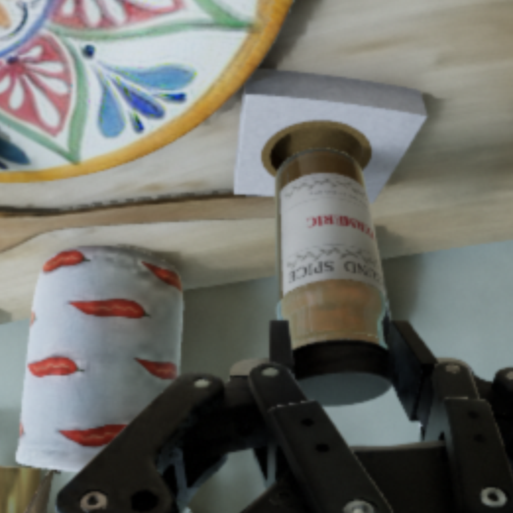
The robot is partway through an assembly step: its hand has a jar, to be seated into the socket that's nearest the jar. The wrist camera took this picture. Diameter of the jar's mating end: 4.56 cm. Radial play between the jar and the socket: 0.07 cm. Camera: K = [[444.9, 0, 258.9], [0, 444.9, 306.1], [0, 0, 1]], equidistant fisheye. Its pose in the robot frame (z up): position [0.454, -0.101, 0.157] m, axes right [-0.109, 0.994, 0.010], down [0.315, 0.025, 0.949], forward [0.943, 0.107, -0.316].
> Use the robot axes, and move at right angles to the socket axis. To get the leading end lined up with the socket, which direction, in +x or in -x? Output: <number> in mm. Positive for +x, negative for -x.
-8.8
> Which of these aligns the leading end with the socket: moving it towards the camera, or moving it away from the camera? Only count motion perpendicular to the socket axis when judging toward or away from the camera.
Towards
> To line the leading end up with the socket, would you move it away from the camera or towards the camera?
Towards
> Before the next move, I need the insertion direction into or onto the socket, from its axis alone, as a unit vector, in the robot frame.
[0.00, 0.00, -1.00]
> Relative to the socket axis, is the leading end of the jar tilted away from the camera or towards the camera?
Away
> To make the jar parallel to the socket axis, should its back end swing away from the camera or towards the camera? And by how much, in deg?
Away, 10.8°
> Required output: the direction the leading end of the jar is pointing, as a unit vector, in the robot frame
[0.18, 0.04, -0.98]
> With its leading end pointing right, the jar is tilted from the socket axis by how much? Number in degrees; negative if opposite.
-0.8
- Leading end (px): [318, 178]
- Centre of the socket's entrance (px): [316, 156]
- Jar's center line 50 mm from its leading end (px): [327, 257]
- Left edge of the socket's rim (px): [270, 161]
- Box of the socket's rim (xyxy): [270, 126, 362, 182]
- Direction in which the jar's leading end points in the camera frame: [0.01, -0.87, 0.49]
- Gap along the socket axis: 7.3 mm
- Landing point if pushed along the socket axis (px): [317, 167]
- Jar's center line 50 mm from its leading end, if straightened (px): [326, 267]
